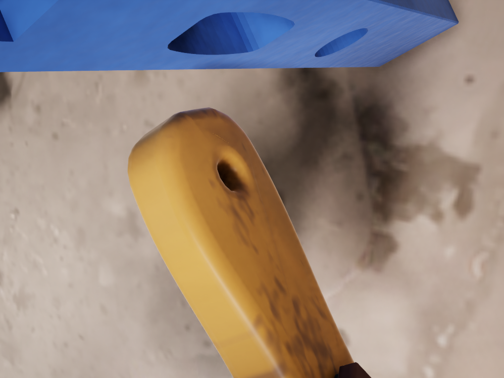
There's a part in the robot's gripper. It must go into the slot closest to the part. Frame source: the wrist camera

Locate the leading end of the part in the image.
(174, 121)
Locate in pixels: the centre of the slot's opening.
(236, 35)
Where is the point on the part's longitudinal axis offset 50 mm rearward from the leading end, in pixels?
(272, 318)
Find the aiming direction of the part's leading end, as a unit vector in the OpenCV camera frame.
[-0.44, -0.89, 0.05]
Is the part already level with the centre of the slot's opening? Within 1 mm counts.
no
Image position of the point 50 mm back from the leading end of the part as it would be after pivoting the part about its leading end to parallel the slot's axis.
(263, 323)
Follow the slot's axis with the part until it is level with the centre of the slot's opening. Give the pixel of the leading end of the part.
(154, 75)
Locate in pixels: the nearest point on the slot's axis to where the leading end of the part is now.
(257, 81)
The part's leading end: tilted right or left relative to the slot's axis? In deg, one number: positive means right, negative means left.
-3
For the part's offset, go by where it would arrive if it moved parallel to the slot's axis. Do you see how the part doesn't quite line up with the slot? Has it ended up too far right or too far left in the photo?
It's ended up too far left.
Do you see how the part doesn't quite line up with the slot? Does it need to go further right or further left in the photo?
It needs to go further right.
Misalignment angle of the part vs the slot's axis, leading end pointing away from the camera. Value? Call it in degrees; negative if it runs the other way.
0
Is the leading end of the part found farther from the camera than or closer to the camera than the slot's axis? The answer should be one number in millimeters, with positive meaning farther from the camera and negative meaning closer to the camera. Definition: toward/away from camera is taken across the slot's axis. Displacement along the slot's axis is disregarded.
2.8
